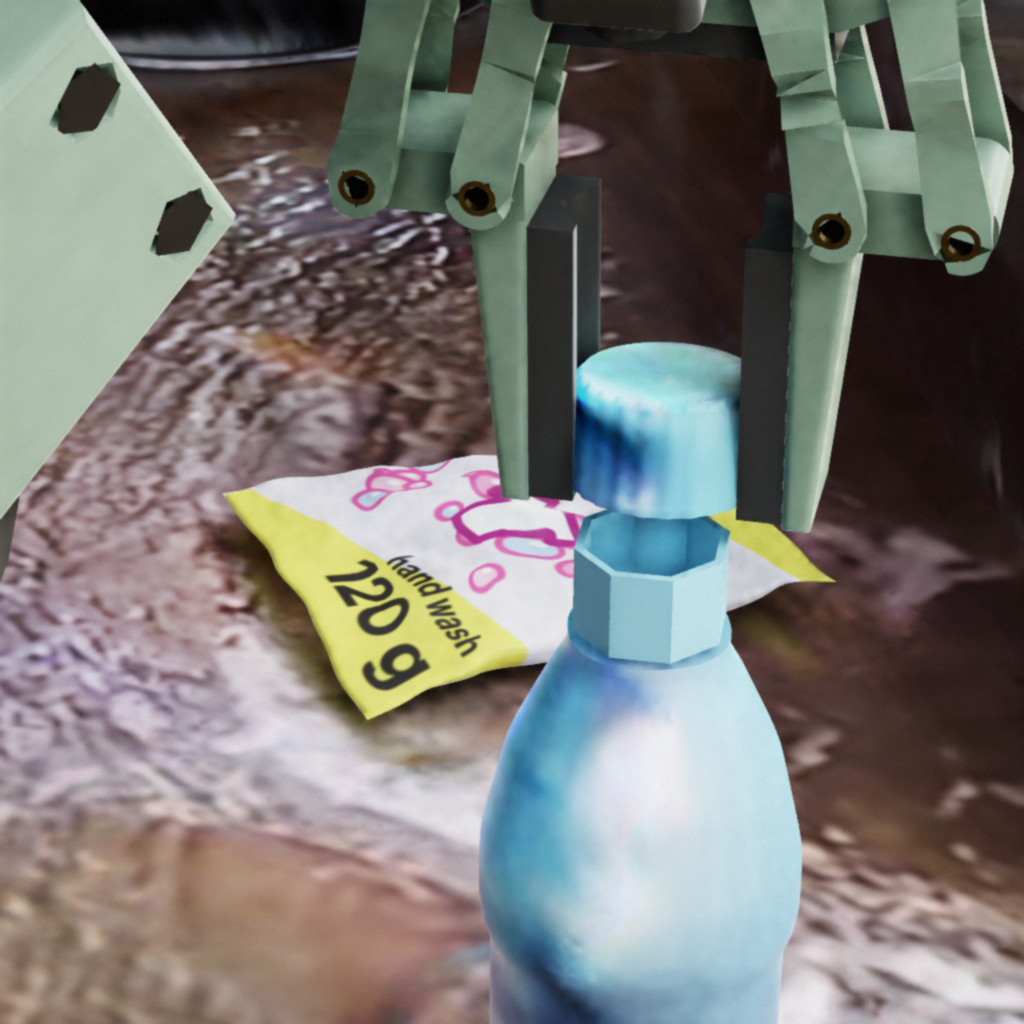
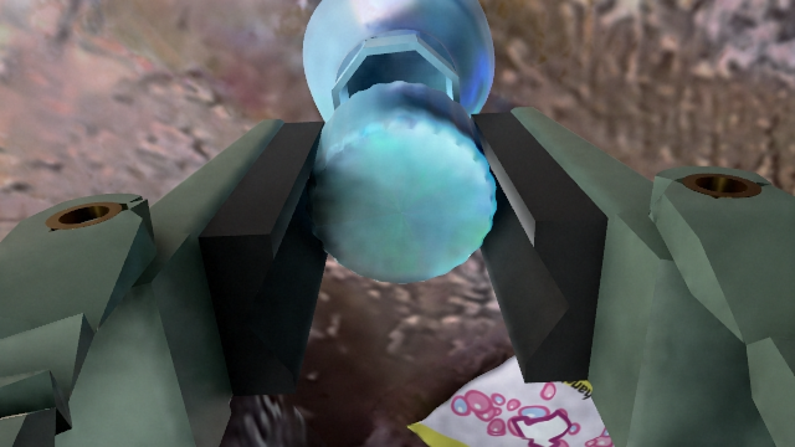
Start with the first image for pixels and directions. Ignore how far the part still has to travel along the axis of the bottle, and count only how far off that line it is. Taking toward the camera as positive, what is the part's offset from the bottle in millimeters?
-8.2 mm

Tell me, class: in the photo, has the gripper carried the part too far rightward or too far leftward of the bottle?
It has carried it too far rightward.

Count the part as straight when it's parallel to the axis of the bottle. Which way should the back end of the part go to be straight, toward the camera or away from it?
Toward the camera, by 6.9°.
